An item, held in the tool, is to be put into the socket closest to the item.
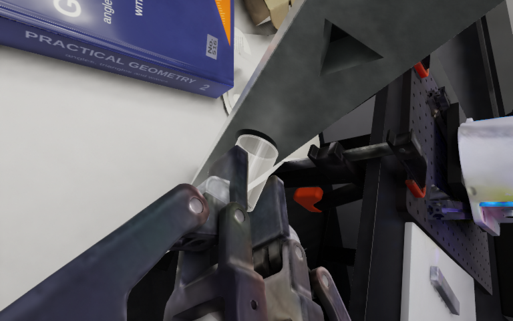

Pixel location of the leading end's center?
(257, 147)
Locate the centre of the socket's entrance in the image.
(255, 142)
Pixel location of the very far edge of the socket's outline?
(252, 152)
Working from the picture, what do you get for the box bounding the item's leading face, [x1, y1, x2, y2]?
[238, 134, 278, 159]
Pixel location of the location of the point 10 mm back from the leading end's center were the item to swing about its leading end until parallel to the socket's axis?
(252, 162)
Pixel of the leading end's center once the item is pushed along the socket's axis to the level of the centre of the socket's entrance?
(259, 143)
